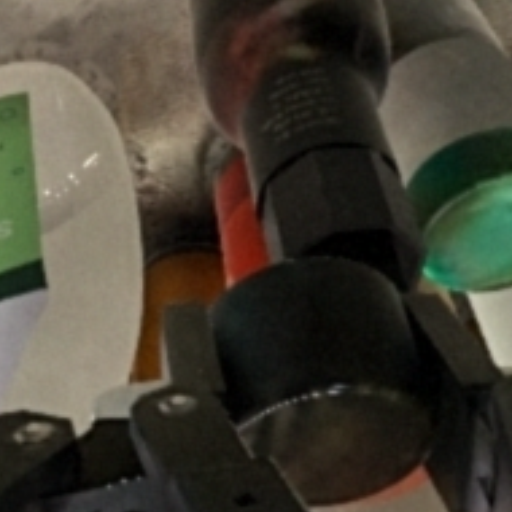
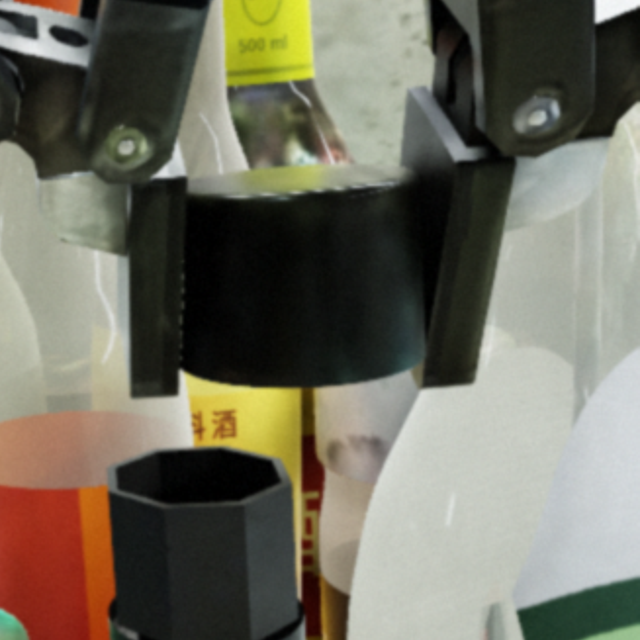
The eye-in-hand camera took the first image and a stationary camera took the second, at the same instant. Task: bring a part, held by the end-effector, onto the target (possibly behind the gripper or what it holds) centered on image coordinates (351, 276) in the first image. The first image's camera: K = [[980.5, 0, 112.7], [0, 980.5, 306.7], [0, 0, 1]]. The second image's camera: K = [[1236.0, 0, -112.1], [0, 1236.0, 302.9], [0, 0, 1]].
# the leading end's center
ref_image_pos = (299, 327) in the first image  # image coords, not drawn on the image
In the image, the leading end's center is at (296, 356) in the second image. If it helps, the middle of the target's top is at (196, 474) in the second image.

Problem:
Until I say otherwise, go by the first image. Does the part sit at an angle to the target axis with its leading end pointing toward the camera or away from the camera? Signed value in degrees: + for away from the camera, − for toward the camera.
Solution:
0

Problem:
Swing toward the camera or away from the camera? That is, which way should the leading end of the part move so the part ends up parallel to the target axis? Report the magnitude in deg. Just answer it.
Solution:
0 deg

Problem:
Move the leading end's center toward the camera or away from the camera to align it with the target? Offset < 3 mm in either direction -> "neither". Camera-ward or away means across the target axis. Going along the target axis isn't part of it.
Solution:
Away

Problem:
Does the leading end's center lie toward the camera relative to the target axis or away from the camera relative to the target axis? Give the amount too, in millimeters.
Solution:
12.7 mm toward

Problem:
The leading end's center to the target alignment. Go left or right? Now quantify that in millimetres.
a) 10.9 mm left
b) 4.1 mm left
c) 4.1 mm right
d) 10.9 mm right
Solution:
d
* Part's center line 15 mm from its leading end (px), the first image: (315, 398)
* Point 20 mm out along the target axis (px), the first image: (374, 357)
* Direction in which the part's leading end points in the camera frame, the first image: [-0.04, -0.74, 0.68]
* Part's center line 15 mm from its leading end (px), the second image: (291, 252)
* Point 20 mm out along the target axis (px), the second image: (188, 348)
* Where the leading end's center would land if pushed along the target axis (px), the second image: (302, 490)
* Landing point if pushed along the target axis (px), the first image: (281, 245)

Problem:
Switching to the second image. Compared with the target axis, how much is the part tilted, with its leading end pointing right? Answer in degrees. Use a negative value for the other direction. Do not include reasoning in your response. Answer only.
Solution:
0
